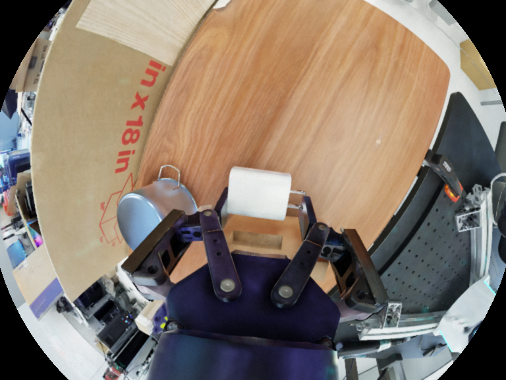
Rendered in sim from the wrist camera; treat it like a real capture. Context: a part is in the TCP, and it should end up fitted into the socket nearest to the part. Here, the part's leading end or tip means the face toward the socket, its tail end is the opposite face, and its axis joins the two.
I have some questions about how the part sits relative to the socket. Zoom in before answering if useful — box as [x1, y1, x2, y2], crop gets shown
[210, 140, 360, 290]
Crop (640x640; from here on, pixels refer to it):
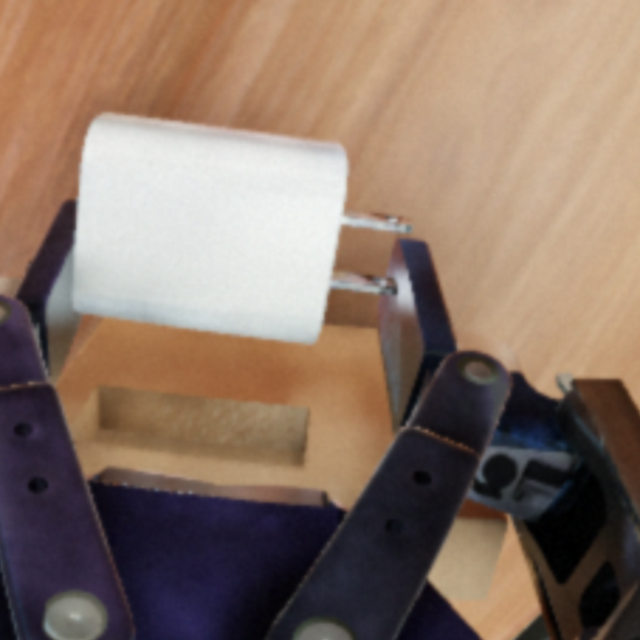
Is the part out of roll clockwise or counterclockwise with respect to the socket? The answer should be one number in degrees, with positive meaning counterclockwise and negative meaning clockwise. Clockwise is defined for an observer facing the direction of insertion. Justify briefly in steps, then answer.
Across its leading end, its midline runs from (80,303) to (311,334)
Matched to the socket, that would run from (83,298) to (311,339)
So it's rolled about 6° counterclockwise
Final answer: 6
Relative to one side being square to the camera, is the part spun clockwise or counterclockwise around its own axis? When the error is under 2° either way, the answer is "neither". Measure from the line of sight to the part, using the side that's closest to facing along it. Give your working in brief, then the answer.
Across its leading end, its midline runs from (80,303) to (311,334)
Square to the camera, that would run from (80,303) to (310,333)
So it's rolled about 1° clockwise
Final answer: neither
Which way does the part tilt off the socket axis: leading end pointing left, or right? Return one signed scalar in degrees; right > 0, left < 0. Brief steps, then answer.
Leading end at (195,319)
30 mm back along its center line: (214,175)
If it were straight, that would be at (199,174)
The difference has a component of 14.3 px right
At about 5.27 px/mm, that's 14.3 / 5.27 = 2.7 mm
Its tail end leans asin(2.7 / 30) = 5° that way, so its leading end points left
Final answer: -5
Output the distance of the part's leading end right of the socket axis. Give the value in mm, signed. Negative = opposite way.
-0.1
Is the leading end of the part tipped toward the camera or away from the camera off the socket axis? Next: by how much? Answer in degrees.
0°
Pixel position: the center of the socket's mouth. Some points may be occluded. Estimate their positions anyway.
(192,424)
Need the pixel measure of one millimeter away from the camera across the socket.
2.4
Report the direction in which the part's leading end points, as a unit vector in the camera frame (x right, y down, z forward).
[-0.11, 0.96, 0.27]
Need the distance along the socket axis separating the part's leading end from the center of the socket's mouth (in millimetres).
23.4
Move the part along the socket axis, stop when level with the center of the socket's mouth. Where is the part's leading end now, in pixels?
(192,419)
